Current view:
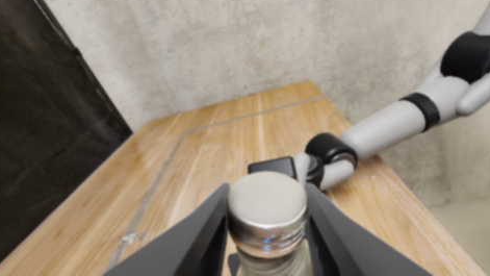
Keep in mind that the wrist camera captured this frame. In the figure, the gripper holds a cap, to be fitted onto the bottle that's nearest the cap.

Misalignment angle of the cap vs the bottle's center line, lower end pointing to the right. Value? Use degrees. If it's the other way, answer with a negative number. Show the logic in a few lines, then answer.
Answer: Lower end at [267, 221]
10 mm back along its center line: [267, 205]
If it were straight, that would be at [262, 206]
The difference has a component of 5.0 px to the right
At about 2.11 px/mm, that's 5.0 / 2.11 = 2.4 mm
Its rear end leans asin(2.4 / 10) = 14° that way, so its lower end points to the left
Answer: -14
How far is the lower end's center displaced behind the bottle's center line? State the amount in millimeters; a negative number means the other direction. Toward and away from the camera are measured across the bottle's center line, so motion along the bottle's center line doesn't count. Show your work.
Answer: Lower end at [267, 221], bottle at [264, 229]
Gap along the axis ≈ 10.2 mm
Pushed straight on, it lands at [271, 234]
Its miss has a component of 7.6 px toward the viewer
Scale that way ≈ 1.58 px/mm
Offset = 7.6 / 1.58 = 4.8 mm
Answer: -4.8
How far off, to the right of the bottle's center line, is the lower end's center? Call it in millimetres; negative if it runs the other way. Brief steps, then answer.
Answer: Lower end at [267, 221], bottle at [264, 229]
Gap along the axis ≈ 10.2 mm
Pushed straight on, it lands at [271, 234]
Its miss has a component of 5.4 px to the right
Scale that way ≈ 1.93 px/mm
Offset = 5.4 / 1.93 = 2.8 mm
Answer: 2.8
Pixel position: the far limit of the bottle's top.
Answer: [257, 208]
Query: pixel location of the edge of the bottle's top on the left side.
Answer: [234, 241]
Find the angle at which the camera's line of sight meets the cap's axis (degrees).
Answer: 42°
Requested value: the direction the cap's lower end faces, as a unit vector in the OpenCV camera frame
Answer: [0.01, 0.90, 0.43]
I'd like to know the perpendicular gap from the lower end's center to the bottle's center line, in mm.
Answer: 5.5 mm
